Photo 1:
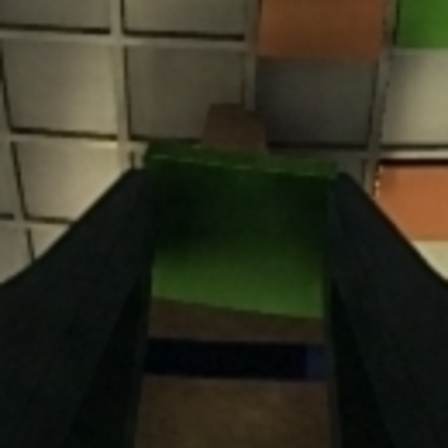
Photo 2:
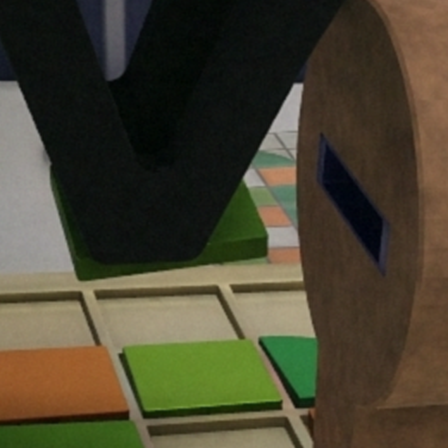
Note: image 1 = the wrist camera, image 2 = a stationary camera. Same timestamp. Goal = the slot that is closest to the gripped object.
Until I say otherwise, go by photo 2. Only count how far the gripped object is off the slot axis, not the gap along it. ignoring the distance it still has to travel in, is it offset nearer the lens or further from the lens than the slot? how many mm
further from the lens, 2.8 mm

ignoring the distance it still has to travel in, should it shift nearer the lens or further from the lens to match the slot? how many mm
nearer the lens, 2.8 mm

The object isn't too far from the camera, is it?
Yes, it is.

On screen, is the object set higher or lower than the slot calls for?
higher

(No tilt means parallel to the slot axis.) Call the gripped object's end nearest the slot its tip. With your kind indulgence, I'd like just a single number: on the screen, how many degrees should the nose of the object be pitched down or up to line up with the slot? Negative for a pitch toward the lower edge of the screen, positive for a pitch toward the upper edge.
-5°

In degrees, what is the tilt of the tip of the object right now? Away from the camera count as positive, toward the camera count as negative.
-3°
